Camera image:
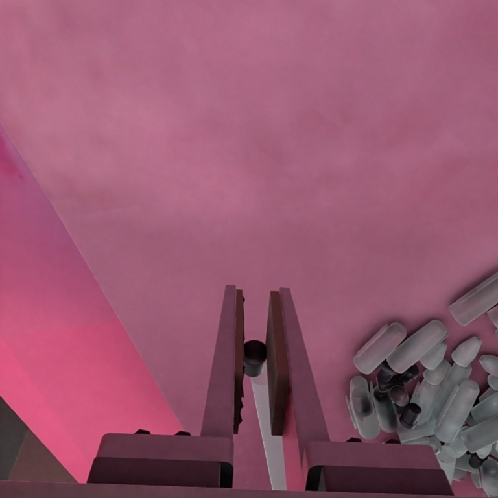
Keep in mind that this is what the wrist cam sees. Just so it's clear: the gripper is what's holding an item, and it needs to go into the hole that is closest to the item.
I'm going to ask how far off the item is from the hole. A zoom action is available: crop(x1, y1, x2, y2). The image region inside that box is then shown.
crop(200, 320, 300, 420)
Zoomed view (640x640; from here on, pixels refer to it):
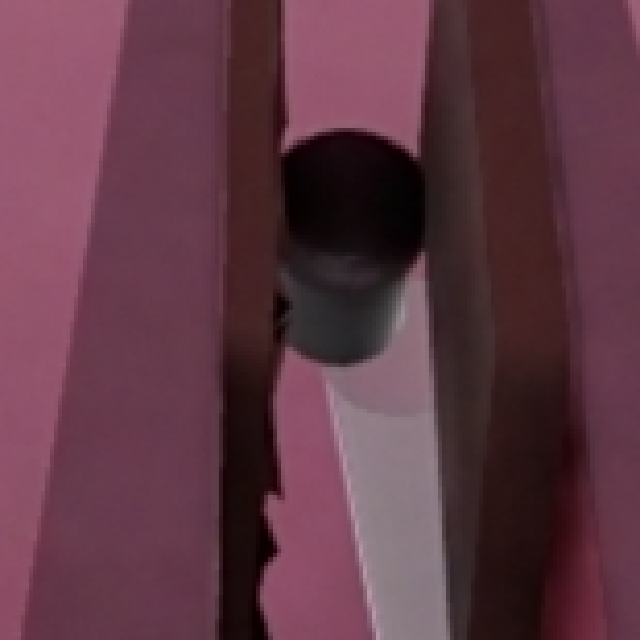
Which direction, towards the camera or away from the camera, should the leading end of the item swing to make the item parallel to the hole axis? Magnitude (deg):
Towards, 13°
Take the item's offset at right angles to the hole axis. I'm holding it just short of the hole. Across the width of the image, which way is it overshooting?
To the left.
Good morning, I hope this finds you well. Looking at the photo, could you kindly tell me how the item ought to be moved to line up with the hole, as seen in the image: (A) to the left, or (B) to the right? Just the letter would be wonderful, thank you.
B
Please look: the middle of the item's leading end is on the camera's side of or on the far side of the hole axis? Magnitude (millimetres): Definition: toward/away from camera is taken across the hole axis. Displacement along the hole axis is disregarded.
Far side, 0.9 mm
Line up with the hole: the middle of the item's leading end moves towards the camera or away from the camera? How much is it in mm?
Towards, 0.9 mm
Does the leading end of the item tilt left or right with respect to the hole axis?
Left
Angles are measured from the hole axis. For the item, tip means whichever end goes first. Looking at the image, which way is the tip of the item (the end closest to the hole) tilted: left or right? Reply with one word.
left
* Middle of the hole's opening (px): (409, 346)
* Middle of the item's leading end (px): (337, 308)
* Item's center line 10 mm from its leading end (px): (347, 208)
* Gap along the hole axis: 3.0 mm
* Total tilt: 16°
